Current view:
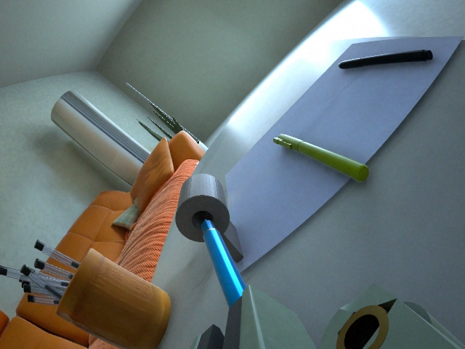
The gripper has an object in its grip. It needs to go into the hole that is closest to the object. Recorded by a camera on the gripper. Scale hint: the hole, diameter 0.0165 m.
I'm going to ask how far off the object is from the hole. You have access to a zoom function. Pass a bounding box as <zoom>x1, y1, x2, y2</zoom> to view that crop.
<zoom>160, 180, 260, 280</zoom>
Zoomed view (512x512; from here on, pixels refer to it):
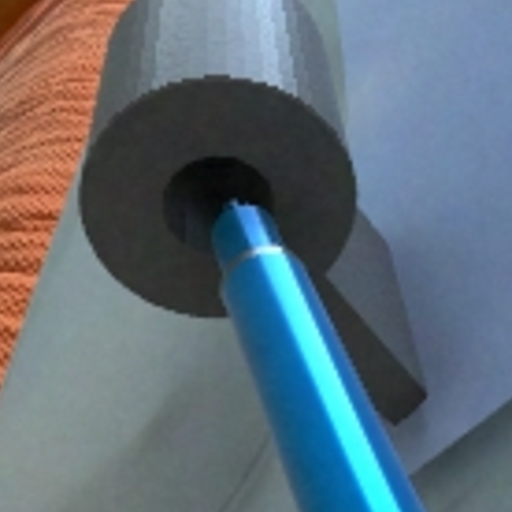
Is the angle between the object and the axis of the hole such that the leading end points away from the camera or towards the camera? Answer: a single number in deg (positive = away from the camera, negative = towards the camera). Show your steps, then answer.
Leading end at (231, 204)
50 mm back along its center line: (314, 406)
If it were straight, that would be at (244, 435)
The difference has a component of 21.9 px towards the camera
At about 6.94 px/mm, that's 21.9 / 6.94 = 3.2 mm
Its tail end leans asin(3.2 / 50) = 4° that way, so its leading end points away from the camera
Final answer: 4
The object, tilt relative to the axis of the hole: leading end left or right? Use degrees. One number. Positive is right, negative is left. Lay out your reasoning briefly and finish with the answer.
Leading end at (231, 204)
50 mm back along its center line: (314, 406)
If it were straight, that would be at (244, 435)
The difference has a component of 71.6 px right
At about 9.3 px/mm, that's 71.6 / 9.3 = 7.7 mm
Its tail end leans asin(7.7 / 50) = 9° that way, so its leading end points left
Final answer: -9
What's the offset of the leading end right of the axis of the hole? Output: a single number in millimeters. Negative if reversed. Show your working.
Leading end at (231, 204), hole at (218, 206)
Gap along the axis ≈ 0.8 mm
Pushed straight in, it lands at (231, 201)
Its miss has a component of 13.4 px right
Scale that way ≈ 6.89 px/mm
Offset = 13.4 / 6.89 = 1.9 mm
Final answer: 1.9
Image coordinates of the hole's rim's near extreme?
(216, 155)
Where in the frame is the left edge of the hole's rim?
(160, 207)
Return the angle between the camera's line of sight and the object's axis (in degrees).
28
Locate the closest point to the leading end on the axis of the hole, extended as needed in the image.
(218, 209)
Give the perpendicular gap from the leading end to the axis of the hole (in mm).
2.1
